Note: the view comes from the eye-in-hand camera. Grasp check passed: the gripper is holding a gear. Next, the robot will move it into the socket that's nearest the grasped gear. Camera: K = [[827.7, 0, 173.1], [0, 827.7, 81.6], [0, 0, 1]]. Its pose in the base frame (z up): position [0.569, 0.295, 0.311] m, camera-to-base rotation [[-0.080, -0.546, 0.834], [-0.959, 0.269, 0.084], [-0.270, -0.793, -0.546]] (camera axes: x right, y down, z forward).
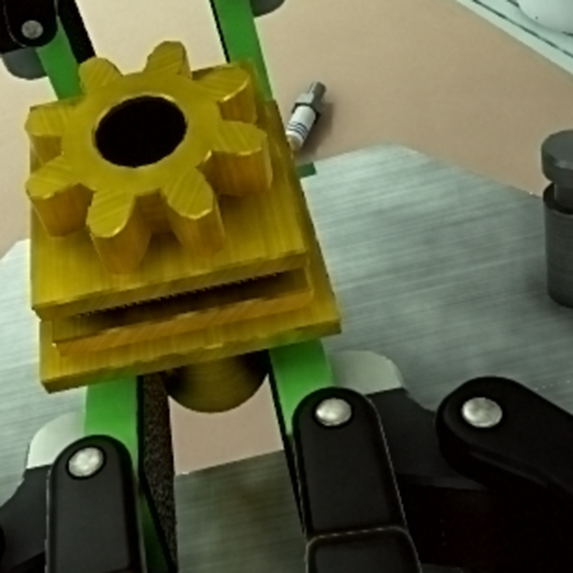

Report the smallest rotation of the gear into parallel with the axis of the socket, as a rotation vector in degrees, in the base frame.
[-4, 12, 0]
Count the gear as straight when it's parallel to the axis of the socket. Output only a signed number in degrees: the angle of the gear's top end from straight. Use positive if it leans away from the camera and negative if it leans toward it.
-12
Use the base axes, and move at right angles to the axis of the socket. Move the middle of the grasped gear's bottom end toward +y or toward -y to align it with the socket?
-y
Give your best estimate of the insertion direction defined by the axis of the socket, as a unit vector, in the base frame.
[0.00, 0.00, -1.00]
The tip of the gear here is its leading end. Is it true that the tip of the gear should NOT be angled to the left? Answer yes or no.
yes
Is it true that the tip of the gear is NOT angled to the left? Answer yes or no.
no
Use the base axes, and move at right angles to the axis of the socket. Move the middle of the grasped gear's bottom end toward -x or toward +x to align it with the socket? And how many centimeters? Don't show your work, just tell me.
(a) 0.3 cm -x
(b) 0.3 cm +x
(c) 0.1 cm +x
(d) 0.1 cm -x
b
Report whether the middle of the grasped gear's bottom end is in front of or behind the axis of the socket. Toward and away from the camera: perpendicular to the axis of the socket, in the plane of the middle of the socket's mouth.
in front
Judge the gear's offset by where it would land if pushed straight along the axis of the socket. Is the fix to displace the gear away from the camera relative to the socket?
Yes
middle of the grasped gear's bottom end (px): [212, 356]
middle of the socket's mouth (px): [229, 374]
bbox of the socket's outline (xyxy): [138, 284, 340, 481]
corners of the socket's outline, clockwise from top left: [138, 325], [298, 284], [340, 435], [147, 481]
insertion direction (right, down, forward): [0.27, 0.79, 0.55]
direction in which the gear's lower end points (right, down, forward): [0.18, 0.68, 0.71]
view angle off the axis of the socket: 37°
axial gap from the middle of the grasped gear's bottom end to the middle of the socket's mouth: 1.0 cm
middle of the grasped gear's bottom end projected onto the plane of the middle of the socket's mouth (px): [225, 388]
